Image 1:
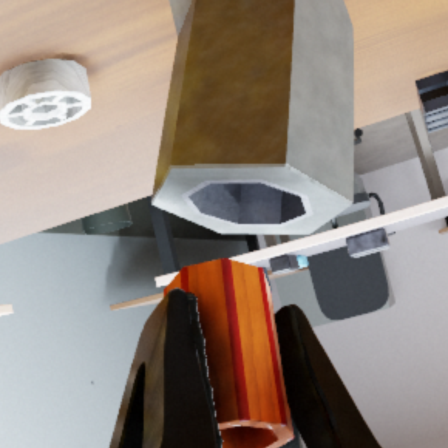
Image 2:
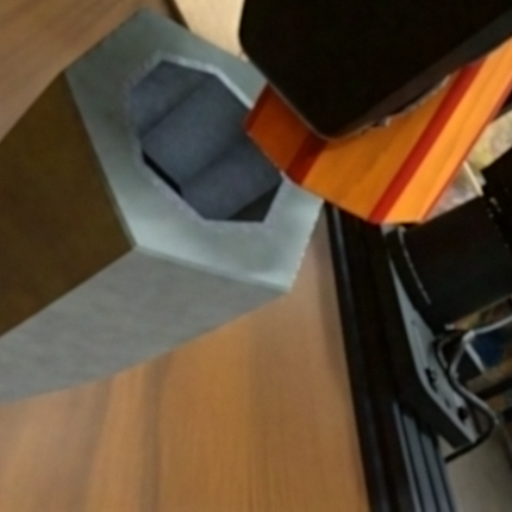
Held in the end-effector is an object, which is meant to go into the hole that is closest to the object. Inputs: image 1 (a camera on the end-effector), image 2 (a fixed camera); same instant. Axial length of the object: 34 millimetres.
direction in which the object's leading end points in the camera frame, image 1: [-0.09, -0.71, 0.70]
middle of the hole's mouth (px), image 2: (210, 140)
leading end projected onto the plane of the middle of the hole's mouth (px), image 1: (224, 220)
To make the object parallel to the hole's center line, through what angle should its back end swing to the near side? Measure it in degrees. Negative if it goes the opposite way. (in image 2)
11
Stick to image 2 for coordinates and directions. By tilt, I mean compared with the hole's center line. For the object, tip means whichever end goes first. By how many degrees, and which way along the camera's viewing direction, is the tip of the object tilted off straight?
11° toward the camera
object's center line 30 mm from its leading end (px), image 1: (231, 422)
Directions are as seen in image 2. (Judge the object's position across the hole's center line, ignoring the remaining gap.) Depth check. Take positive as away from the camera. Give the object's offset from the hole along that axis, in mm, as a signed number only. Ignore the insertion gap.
-4.5
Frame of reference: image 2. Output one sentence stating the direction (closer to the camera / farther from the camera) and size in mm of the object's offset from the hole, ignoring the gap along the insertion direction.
The object is 4.5 mm closer to the camera.
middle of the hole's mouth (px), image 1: (248, 205)
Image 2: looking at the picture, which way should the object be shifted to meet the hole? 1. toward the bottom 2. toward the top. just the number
2
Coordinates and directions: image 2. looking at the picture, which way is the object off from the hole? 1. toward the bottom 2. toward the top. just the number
1
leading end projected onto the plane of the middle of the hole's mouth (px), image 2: (244, 223)
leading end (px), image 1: (217, 289)
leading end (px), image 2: (335, 161)
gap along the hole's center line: 15.4 mm
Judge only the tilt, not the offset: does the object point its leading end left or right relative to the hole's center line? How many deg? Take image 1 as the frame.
left, 10°
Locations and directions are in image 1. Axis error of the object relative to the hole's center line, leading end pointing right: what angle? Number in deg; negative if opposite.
-10
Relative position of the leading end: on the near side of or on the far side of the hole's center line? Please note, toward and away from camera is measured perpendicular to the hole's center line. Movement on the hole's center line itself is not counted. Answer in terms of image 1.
far side
